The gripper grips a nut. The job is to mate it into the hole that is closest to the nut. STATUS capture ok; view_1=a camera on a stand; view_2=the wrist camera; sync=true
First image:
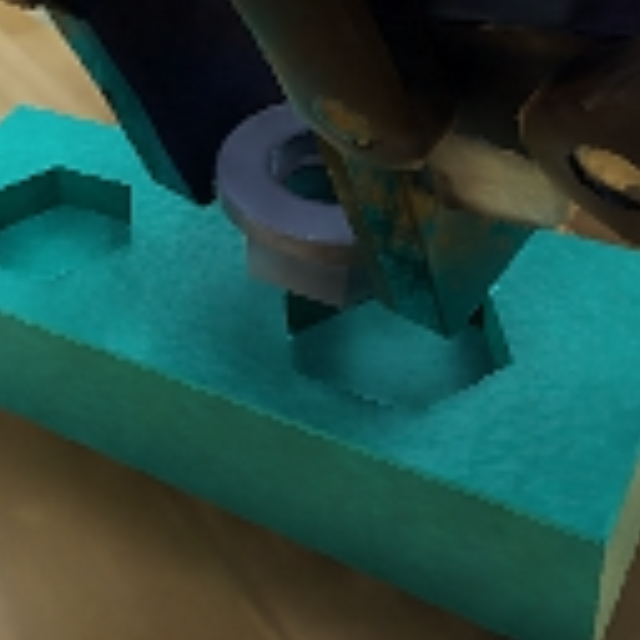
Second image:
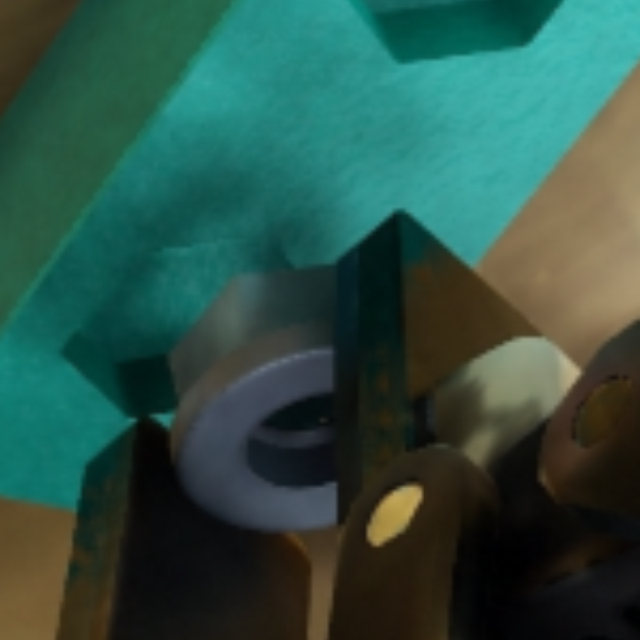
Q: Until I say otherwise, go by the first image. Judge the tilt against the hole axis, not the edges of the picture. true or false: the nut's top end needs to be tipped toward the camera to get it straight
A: false
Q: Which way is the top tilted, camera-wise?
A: Toward the camera.
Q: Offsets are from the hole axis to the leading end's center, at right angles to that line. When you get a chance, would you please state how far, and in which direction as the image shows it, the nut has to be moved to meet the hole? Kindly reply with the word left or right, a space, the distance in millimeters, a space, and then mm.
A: right 6.1 mm
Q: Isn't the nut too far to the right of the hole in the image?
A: No
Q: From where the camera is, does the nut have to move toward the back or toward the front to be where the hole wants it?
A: front
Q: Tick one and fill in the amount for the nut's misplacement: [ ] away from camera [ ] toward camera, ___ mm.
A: Away from camera, 5.2 mm
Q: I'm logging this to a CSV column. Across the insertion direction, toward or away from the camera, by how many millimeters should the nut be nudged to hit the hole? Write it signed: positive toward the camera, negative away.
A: 5.2
